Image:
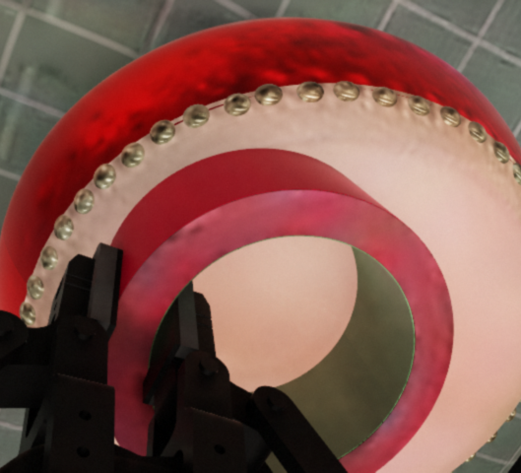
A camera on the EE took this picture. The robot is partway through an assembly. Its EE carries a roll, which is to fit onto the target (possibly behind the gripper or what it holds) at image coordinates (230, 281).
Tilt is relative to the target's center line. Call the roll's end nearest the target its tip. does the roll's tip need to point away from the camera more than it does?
no

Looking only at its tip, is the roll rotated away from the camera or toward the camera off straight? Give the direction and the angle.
Away from the camera, 6°

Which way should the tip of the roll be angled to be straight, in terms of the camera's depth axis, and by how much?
Toward the camera, 6°

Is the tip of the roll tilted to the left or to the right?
The tip is tilted to the left.

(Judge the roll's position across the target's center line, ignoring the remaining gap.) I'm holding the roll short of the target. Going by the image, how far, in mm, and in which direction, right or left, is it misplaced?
6 mm, right

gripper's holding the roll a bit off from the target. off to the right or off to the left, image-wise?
to the right

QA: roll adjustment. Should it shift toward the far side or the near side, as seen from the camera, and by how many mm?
Near side, 1 mm

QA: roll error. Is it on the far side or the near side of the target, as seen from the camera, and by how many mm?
Far side, 1 mm
